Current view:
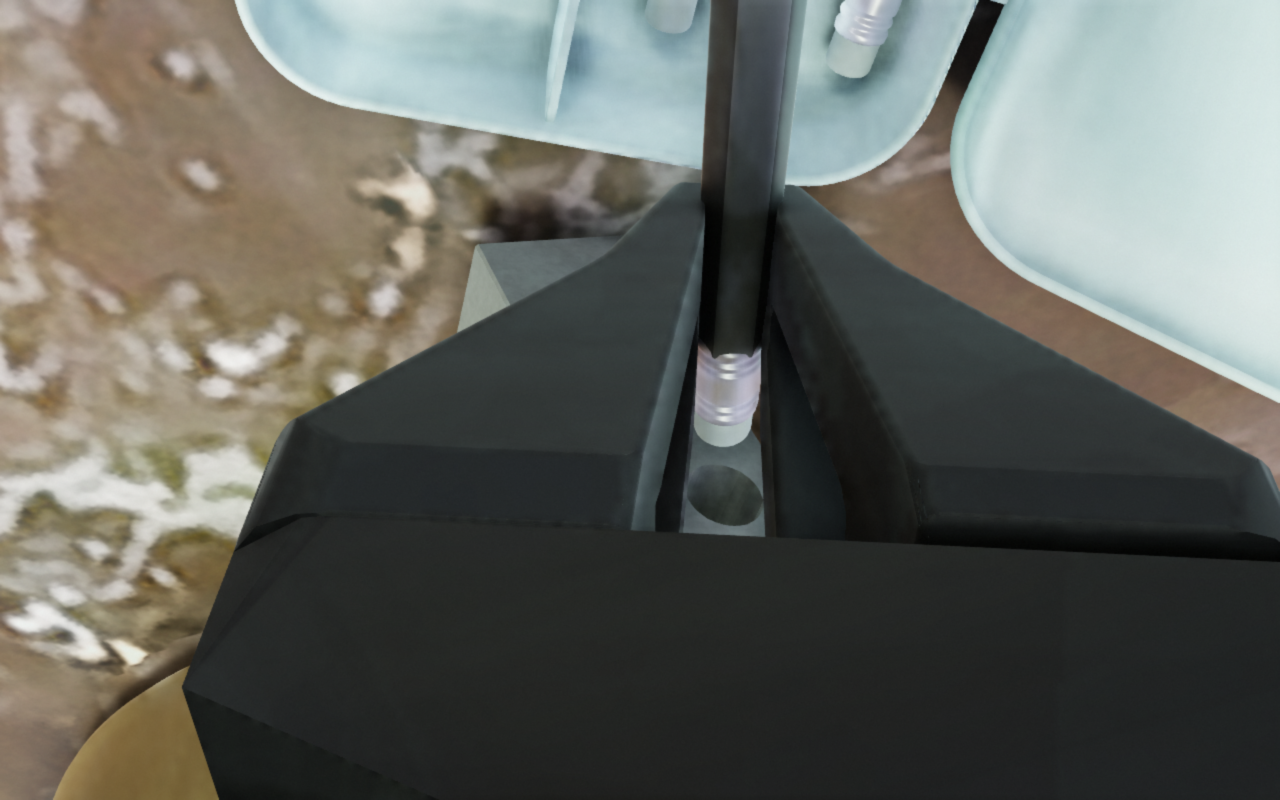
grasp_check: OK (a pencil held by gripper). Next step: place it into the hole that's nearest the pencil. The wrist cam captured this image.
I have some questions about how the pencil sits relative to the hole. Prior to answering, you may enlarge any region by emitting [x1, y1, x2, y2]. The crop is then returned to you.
[470, 190, 920, 640]
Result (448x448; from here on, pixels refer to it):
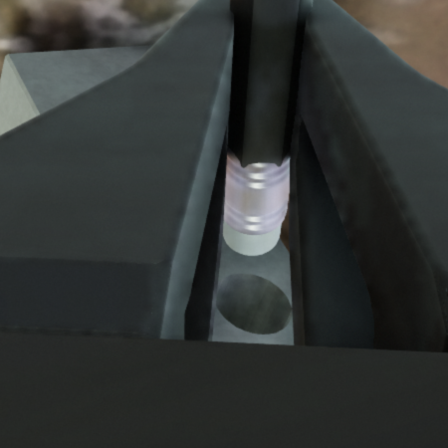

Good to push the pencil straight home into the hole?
No. Swing the pencil's back end 10° to the right and 15° further from the camera, pivoting on its leading end. Shift the pencil 3.6 mm to the right and 2.7 mm further from the camera. Then push it straight in.
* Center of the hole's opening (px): (253, 303)
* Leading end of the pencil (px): (250, 235)
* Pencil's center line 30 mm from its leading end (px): (265, 66)
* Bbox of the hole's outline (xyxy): [213, 273, 292, 334]
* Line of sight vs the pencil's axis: 35°
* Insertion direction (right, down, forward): [-0.25, 0.71, 0.66]
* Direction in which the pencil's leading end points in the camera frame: [0.00, 0.59, 0.81]
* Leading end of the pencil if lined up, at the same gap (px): (283, 234)
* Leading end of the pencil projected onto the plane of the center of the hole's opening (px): (221, 305)
